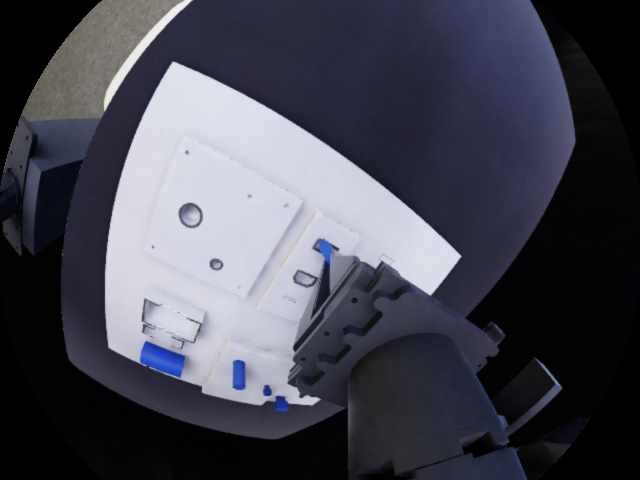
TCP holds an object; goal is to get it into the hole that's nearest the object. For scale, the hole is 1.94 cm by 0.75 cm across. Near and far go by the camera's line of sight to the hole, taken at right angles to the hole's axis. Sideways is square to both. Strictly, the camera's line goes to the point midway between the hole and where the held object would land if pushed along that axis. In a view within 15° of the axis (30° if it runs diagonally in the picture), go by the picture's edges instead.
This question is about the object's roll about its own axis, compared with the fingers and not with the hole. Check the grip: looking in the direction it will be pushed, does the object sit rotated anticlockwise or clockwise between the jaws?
It sits rotated clockwise between the jaws.

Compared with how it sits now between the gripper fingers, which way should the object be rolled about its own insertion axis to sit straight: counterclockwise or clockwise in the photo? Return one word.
counterclockwise

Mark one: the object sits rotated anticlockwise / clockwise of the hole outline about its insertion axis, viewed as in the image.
clockwise

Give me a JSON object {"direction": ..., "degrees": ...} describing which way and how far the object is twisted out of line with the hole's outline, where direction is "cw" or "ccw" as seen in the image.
{"direction": "cw", "degrees": 26.2}

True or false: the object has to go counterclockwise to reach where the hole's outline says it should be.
True.

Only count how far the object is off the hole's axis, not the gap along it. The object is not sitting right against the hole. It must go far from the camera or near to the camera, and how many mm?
Far from the camera, by 3.2 mm.
